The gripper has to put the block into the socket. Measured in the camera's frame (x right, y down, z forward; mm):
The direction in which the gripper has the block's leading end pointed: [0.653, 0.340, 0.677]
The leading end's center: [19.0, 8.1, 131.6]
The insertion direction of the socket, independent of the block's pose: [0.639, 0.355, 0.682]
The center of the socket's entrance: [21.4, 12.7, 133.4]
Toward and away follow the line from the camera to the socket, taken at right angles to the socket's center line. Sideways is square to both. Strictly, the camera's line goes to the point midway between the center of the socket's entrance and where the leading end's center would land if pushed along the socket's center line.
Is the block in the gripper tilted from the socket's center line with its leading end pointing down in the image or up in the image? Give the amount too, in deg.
1.1° up
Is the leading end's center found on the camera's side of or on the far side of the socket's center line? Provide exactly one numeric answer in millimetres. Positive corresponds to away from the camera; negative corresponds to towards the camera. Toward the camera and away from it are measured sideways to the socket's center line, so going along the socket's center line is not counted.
+1.6
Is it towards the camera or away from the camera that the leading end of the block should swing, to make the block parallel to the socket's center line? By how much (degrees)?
0.4° away
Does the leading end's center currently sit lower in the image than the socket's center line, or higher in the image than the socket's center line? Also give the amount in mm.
2.8 mm higher
